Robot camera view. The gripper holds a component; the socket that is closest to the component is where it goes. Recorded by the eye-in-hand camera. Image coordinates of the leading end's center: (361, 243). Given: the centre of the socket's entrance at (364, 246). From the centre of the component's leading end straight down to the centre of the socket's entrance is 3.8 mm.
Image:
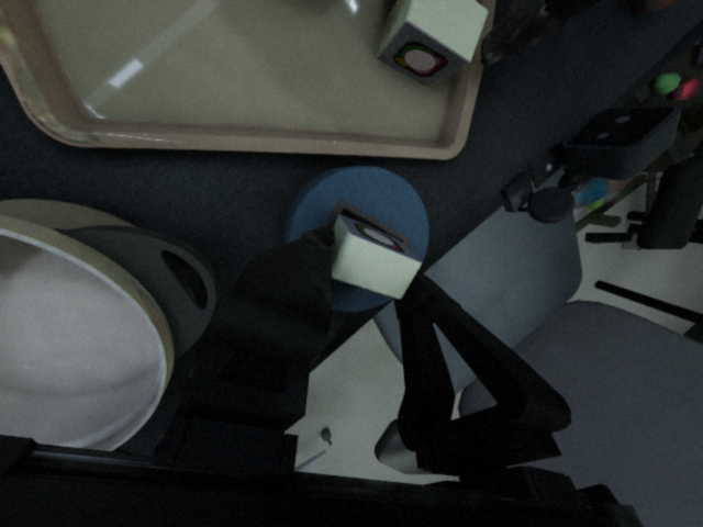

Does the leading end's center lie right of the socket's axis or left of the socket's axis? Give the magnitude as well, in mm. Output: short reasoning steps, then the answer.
Leading end at (361, 243), socket at (364, 246)
Gap along the axis ≈ 3.8 mm
Pushed straight in, it lands at (359, 241)
Its miss has a component of 5.4 px left
Scale that way ≈ 1.65 px/mm
Offset = 5.4 / 1.65 = 3.3 mm
So: 3.3 mm left

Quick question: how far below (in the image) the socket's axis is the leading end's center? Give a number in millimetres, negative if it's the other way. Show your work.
Leading end at (361, 243), socket at (364, 246)
Gap along the axis ≈ 3.8 mm
Pushed straight in, it lands at (359, 241)
Its miss has a component of 4.8 px up in the image
Scale that way ≈ 1.68 px/mm
Offset = 4.8 / 1.68 = 2.9 mm
So: -2.9

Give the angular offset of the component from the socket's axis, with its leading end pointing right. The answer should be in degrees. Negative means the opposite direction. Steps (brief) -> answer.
Leading end at (361, 243)
30 mm back along its center line: (374, 265)
If it were straight, that would be at (384, 260)
The difference has a component of 9.5 px left
At about 2.08 px/mm, that's 9.5 / 2.08 = 4.6 mm
Its tail end leans asin(4.6 / 30) = 9° that way, so its leading end points right
So: 9

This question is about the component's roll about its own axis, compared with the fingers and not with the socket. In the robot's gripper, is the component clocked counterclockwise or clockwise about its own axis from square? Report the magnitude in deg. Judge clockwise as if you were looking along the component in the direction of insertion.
4° counterclockwise

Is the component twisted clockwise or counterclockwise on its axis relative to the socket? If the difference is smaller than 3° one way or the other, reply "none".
Counterclockwise

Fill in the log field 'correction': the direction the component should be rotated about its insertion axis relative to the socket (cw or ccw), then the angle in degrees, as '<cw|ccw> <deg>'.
cw 5

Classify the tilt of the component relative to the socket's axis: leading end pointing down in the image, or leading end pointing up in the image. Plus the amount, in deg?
3° up
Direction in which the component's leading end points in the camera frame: [-0.15, -0.40, 0.90]
